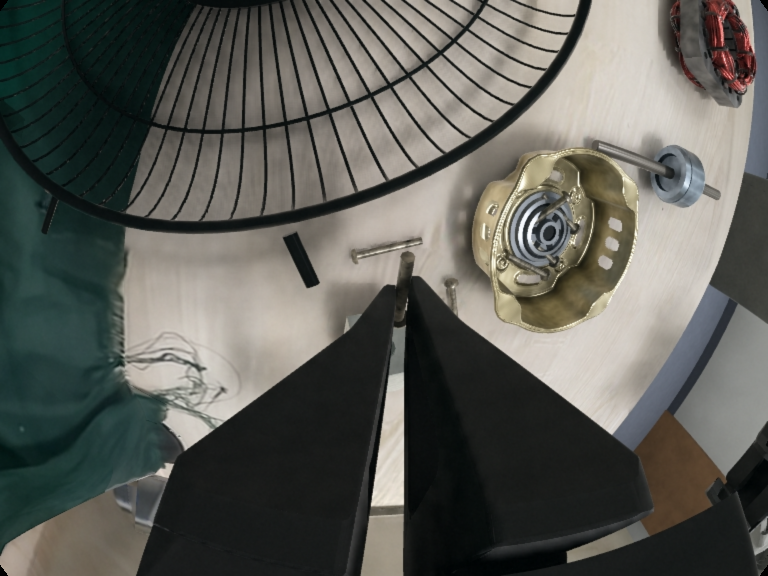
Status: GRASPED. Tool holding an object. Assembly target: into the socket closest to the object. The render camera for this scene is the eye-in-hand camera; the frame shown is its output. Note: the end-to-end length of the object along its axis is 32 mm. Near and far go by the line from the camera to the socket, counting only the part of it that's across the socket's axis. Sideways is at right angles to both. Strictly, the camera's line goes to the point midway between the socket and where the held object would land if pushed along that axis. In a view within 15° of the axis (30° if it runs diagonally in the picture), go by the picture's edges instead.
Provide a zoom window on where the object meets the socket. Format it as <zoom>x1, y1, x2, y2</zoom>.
<zoom>310, 250, 470, 410</zoom>
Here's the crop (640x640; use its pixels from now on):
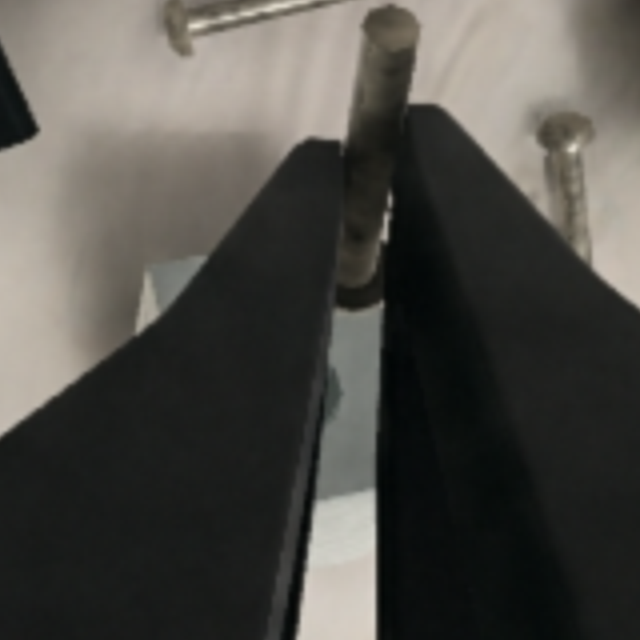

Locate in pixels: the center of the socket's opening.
[291, 390]

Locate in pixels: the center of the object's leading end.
[349, 283]

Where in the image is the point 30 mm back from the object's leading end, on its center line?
[387, 52]

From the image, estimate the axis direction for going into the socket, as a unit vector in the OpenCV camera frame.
[-0.18, 0.52, 0.84]

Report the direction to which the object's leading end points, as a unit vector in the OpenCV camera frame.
[-0.05, 0.57, 0.82]

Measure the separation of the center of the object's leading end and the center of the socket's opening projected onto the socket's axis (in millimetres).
32 mm

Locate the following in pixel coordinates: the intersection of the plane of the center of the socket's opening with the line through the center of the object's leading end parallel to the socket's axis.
[282, 416]

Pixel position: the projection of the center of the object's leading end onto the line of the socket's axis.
[360, 252]

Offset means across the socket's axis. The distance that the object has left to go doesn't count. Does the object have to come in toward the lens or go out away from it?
out

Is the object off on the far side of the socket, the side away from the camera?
No

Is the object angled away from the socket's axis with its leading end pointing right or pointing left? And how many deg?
right, 8°
